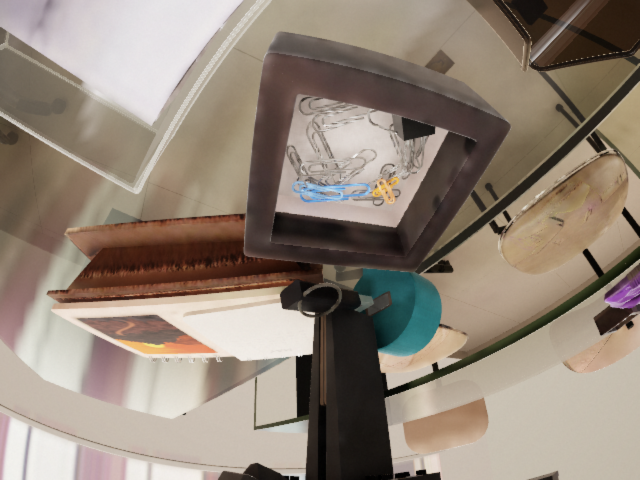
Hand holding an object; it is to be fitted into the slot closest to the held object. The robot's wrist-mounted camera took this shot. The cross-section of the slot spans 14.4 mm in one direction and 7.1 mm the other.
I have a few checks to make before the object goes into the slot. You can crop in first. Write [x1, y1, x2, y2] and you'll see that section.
[300, 220, 440, 360]
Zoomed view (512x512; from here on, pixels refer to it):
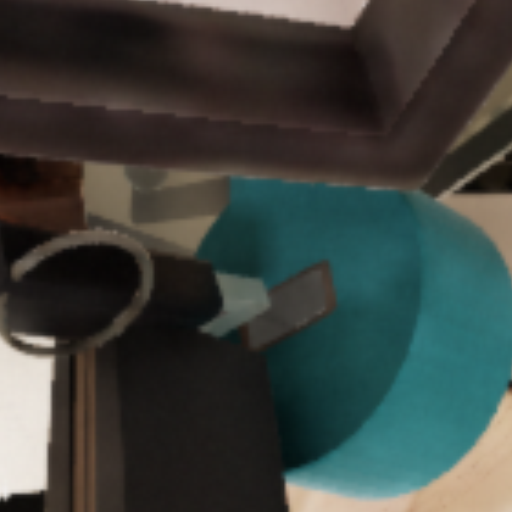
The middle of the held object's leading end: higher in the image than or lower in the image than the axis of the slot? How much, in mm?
Lower, 2.8 mm
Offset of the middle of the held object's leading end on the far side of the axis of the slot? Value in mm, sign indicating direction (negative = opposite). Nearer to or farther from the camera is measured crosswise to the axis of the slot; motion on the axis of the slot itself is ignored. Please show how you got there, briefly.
Leading end at [235, 311], slot at [285, 309]
Gap along the axis ≈ 6.2 mm
Pushed straight in, it lands at [264, 322]
Its miss has a component of 14.2 px farther from the camera
Scale that way ≈ 4.94 px/mm
Offset = 14.2 / 4.94 = 2.9 mm
=> 2.9
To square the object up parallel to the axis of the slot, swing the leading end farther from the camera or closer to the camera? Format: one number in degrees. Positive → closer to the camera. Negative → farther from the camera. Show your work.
If it were straight, the object would be seen about 47° from end-on
It's seen about 39° from end-on
Its rear end leans 47 - 39 = 8° closer to the camera, so its leading end points farther from the camera
=> 8
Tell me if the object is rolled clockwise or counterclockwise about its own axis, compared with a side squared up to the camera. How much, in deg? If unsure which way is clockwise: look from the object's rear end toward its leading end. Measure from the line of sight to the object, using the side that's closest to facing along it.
Counterclockwise, 31 deg
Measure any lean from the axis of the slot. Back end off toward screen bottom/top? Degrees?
Toward screen bottom, 9°
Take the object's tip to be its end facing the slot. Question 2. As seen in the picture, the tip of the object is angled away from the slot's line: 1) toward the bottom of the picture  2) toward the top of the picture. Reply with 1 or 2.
2
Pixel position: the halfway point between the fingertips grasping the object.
[162, 354]
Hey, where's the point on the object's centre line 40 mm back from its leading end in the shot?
[13, 281]
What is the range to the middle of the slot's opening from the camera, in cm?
15.7 cm
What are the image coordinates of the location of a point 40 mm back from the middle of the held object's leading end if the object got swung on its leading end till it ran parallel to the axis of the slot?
[2, 219]
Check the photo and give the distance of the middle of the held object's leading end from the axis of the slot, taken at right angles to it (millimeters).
4.0 mm
